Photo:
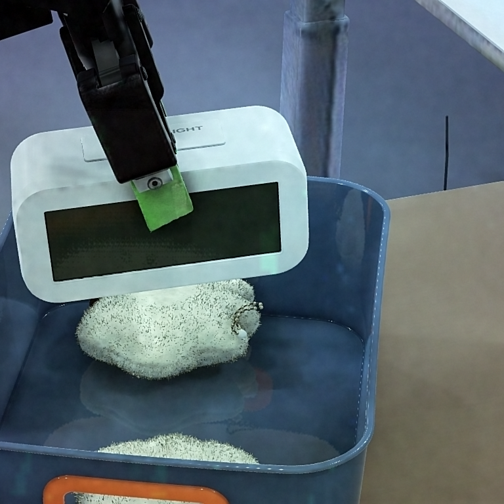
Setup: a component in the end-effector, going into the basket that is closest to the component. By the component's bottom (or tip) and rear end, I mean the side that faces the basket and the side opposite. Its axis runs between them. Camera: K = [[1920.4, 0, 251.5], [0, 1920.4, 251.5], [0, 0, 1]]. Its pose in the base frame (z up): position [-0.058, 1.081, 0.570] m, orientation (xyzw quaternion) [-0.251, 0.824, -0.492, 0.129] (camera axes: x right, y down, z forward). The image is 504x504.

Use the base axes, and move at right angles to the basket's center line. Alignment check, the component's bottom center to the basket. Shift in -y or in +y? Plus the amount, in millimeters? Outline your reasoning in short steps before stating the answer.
Move right ≈ 7.5 mm, along [-0.83, -0.56, 0.00]
Move away from the camera ≈ -3.8 mm, along [0.56, -0.83, 0.00]
y: 7.5 × -0.56 + -3.8 × -0.83 = -1.0 mm
So: -y, 1.0 mm
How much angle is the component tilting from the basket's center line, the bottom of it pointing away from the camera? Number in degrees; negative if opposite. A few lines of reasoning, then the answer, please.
Bottom at (164, 262)
20 mm back along its center line: (161, 229)
If it were straight, that would be at (165, 226)
The difference has a component of 2.7 px toward the camera
At about 0.98 px/mm, that's 2.7 / 0.98 = 2.8 mm
Its rear end leans asin(2.8 / 20) = 8° that way, so its bottom points away from the camera
So: +8
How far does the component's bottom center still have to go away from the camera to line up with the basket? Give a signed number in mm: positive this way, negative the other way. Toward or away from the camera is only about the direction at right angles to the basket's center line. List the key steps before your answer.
Bottom at (164, 262), basket at (179, 302)
Gap along the axis ≈ 20.3 mm
Pushed straight in, it lands at (164, 298)
Its miss has a component of 3.9 px away from the camera
Scale that way ≈ 1.03 px/mm
Offset = 3.9 / 1.03 = 3.8 mm
So: -3.8
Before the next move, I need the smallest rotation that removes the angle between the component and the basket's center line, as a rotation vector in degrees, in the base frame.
[9, 0, 0]
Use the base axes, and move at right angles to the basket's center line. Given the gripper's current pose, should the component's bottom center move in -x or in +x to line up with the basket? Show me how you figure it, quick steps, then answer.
Move right ≈ 7.5 mm, along [-0.83, -0.56, 0.00]
Move away from the camera ≈ -3.8 mm, along [0.56, -0.83, 0.00]
x: 7.5 × -0.83 + -3.8 × 0.56 = -8.4 mm
So: -x
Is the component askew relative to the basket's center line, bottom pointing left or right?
Right
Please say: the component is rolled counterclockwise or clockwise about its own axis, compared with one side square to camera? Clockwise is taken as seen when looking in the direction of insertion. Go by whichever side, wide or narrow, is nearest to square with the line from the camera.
Counterclockwise
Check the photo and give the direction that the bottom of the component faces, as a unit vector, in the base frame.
[0.01, -0.16, -0.99]
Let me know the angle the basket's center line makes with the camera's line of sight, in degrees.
60°
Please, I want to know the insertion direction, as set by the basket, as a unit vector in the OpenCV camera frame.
[-0.03, 0.88, 0.48]
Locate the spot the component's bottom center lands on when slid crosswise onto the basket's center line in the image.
(179, 266)
